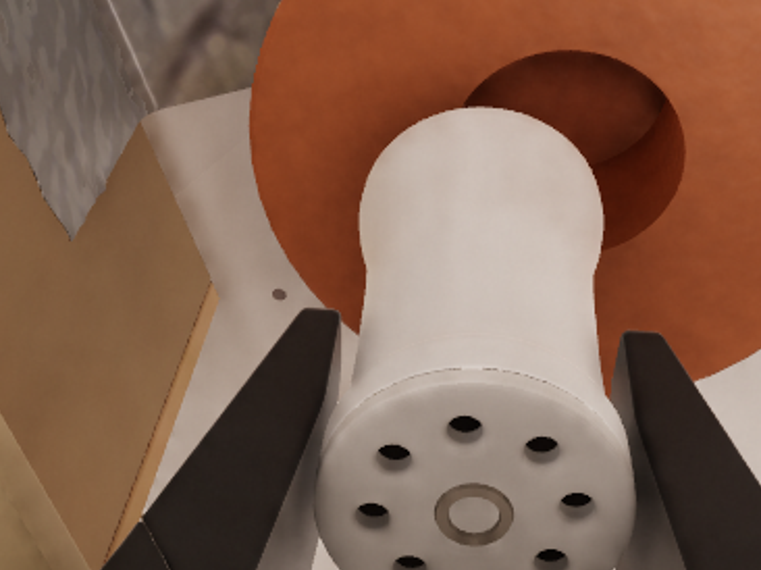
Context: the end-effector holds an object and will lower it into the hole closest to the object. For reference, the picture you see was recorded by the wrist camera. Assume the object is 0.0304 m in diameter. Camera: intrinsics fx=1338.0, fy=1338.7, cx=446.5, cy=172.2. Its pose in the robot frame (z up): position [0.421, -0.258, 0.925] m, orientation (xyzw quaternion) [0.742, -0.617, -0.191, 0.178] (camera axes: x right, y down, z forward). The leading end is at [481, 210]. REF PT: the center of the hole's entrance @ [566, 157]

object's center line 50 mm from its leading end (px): [474, 474]
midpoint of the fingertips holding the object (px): [466, 352]
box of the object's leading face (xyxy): [362, 102, 599, 308]
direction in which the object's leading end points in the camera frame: [0.03, -0.47, 0.88]
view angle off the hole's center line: 29.4°
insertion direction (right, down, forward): [0.06, -0.50, 0.86]
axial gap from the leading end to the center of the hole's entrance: 13.5 mm
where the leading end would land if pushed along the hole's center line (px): [485, 157]

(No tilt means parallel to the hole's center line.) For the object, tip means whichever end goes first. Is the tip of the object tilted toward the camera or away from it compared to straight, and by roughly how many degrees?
Away from the camera, 1.9°

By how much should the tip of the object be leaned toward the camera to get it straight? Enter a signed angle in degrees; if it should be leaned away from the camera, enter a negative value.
1.9°

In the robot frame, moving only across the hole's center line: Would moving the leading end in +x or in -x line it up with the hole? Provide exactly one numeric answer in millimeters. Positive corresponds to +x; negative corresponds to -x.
+2.2

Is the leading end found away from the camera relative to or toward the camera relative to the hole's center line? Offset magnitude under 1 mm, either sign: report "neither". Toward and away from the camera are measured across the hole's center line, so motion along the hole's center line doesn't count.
neither

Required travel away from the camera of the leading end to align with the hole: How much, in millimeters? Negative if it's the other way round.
-0.4

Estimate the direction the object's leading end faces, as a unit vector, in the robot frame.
[-0.04, 0.02, -1.00]

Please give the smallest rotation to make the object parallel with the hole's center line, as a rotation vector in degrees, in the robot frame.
[-1, -2, 0]
